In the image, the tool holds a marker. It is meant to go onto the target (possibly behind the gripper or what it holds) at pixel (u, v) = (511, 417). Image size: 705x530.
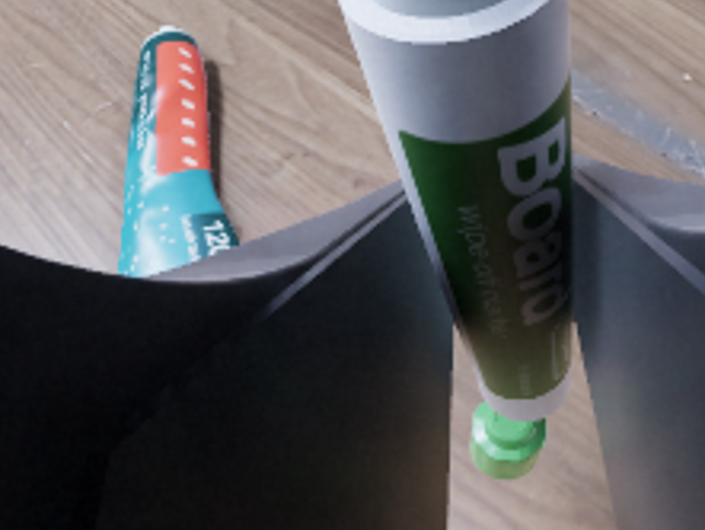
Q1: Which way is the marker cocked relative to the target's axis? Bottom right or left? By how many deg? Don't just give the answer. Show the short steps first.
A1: Bottom at (525, 378)
50 mm back along its center line: (501, 244)
If it were straight, that would be at (556, 246)
The difference has a component of 53.7 px left
At about 8.13 px/mm, that's 53.7 / 8.13 = 6.6 mm
Its top leans asin(6.6 / 50) = 8° that way, so its bottom points right
Answer: Right, 8 degrees

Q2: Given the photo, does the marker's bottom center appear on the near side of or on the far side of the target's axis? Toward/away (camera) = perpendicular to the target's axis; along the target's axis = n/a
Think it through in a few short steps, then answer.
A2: Bottom at (525, 378), target at (511, 417)
Gap along the axis ≈ 20.5 mm
Pushed straight on, it lands at (518, 409)
Its miss has a component of 9.2 px to the far side
Scale that way ≈ 4.48 px/mm
Offset = 9.2 / 4.48 = 2.1 mm
Answer: Far side

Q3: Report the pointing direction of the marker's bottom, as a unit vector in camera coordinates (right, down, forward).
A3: [0.10, 0.55, 0.83]
